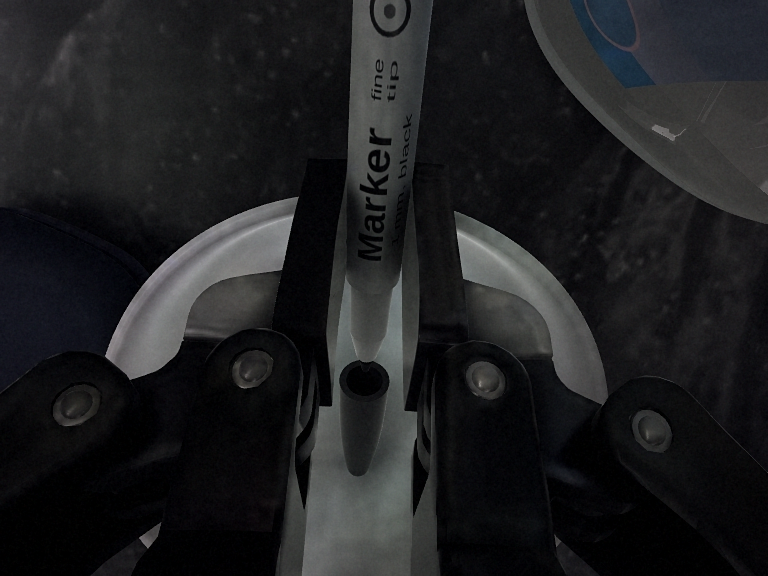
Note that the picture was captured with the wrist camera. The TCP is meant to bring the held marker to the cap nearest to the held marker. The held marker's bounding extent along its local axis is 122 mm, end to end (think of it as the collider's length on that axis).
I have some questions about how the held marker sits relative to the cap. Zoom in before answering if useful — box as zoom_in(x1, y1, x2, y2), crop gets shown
zoom_in(280, 300, 430, 450)
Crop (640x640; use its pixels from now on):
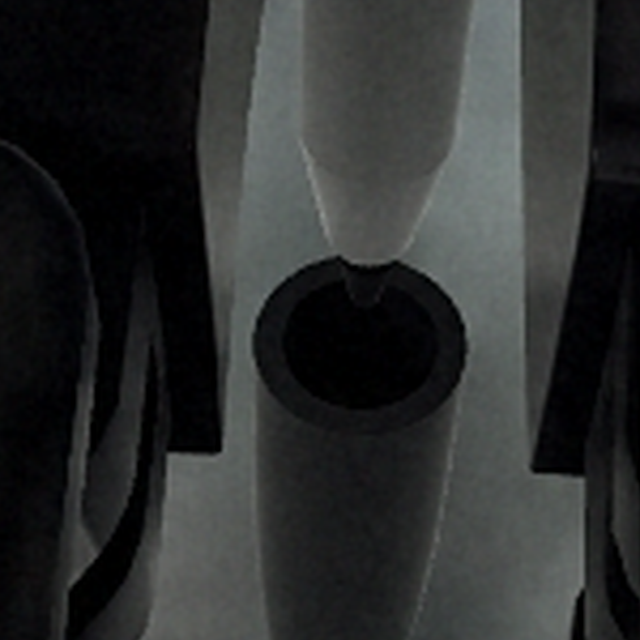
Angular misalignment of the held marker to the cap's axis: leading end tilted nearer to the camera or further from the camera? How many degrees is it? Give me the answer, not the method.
2 deg further
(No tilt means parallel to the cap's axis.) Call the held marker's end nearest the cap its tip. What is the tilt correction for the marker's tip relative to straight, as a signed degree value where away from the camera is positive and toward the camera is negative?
-2°
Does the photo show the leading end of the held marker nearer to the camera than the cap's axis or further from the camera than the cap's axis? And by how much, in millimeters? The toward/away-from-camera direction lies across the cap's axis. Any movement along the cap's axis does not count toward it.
2.3 mm nearer
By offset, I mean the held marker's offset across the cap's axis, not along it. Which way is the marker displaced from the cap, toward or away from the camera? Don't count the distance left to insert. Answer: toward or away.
toward
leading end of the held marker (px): x=364, y=301
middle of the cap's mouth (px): x=360, y=342
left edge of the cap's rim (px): x=281, y=337
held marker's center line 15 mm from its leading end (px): x=375, y=144
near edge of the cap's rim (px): x=355, y=409
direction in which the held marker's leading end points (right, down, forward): [-0.07, 0.66, 0.75]
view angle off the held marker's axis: 33 deg
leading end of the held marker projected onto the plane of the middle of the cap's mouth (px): x=358, y=374
